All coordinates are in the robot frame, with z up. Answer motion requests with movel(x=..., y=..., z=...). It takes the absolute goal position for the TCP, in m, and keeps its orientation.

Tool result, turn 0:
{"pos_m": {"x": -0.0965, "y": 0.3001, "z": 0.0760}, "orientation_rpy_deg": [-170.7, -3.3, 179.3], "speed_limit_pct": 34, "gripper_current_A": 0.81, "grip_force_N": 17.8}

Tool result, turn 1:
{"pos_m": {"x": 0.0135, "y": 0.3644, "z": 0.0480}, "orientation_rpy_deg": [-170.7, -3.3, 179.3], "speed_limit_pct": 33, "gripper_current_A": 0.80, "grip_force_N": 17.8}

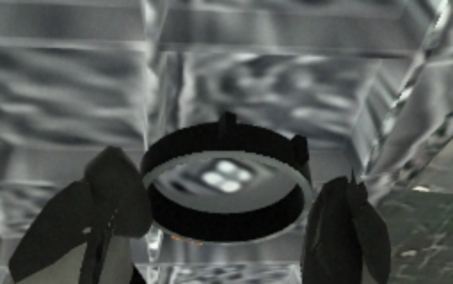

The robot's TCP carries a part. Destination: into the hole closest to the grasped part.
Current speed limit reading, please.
33%
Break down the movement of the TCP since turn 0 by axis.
{"x": 0.1100, "y": 0.0643, "z": -0.0280}
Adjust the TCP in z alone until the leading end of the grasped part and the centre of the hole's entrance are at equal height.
movel(x=0.0135, y=0.3644, z=0.0372)
